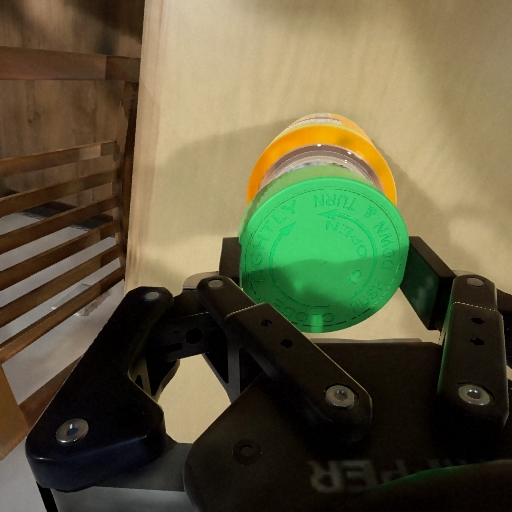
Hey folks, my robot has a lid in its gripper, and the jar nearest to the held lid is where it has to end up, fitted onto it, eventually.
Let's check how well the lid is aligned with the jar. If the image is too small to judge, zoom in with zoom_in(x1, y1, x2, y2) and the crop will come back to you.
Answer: zoom_in(190, 120, 460, 390)
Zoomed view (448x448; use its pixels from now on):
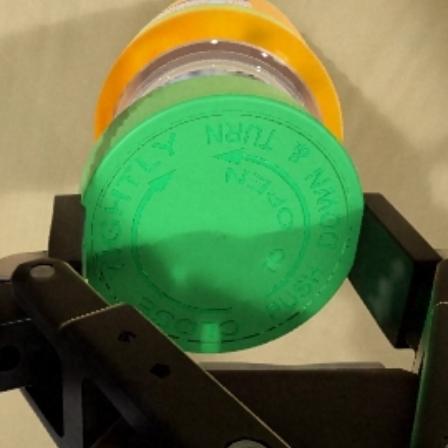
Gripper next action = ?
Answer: Swing the lid's tail end 11° left, pivoting on its leading end. Then push it straight on.
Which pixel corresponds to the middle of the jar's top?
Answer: (212, 170)
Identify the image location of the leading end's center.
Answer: (208, 206)
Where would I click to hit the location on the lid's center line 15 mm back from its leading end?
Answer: (218, 230)
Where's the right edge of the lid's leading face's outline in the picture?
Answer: (337, 209)
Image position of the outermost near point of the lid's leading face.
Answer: (223, 75)
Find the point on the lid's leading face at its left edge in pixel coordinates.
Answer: (77, 203)
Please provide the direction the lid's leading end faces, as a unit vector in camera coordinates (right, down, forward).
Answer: [-0.02, -0.42, 0.91]
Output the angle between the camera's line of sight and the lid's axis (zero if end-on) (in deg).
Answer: 25°
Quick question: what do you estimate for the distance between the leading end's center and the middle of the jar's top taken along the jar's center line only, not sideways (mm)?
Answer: 30.1 mm
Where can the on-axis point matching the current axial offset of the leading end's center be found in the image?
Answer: (208, 206)
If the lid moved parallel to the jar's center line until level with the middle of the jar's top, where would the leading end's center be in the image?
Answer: (212, 170)
